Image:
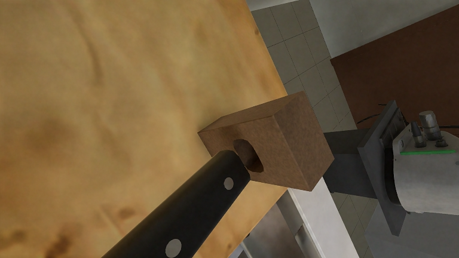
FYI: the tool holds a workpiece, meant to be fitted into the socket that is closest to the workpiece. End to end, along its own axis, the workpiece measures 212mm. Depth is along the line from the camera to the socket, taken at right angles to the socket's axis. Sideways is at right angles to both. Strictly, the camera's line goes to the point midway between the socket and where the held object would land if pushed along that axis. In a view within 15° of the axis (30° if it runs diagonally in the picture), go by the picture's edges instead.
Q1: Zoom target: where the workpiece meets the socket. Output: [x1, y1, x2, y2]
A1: [90, 30, 300, 240]
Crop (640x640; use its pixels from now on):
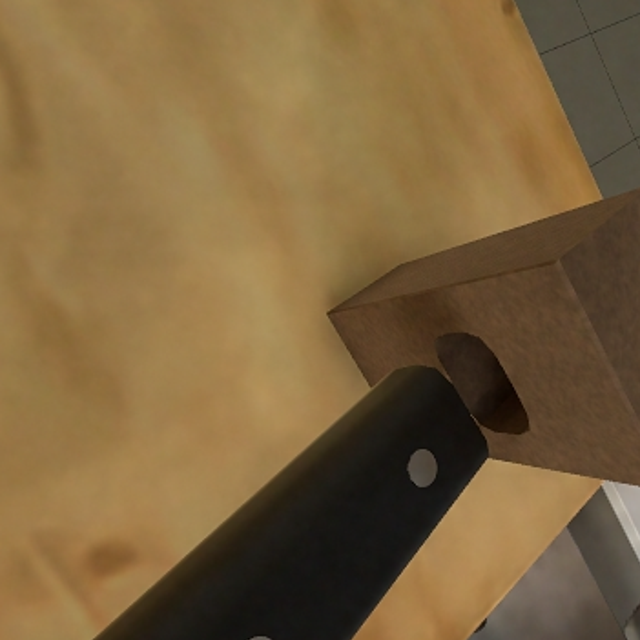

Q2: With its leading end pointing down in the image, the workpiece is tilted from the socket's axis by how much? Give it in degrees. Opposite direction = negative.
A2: -5

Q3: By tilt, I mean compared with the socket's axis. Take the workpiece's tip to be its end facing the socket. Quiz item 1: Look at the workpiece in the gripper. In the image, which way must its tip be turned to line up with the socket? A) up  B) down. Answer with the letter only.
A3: B

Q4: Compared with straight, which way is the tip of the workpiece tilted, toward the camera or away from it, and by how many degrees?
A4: Away from the camera, 12°

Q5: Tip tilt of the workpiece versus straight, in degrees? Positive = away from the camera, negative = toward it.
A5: +12°

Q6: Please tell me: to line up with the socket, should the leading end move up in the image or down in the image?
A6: Down

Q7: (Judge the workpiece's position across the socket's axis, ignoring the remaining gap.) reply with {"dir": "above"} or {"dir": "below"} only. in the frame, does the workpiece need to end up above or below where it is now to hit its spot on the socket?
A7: {"dir": "below"}

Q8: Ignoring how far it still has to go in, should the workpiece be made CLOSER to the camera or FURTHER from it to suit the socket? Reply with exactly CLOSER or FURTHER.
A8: FURTHER

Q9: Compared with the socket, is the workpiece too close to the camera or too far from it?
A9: Too close
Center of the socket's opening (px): (480, 384)
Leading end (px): (436, 414)
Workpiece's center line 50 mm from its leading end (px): (265, 605)
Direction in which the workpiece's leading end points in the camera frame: [0.55, -0.47, 0.69]
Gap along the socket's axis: 14.3 mm
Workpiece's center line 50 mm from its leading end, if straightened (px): (238, 589)
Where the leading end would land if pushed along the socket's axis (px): (479, 377)
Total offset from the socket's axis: 2.2 mm
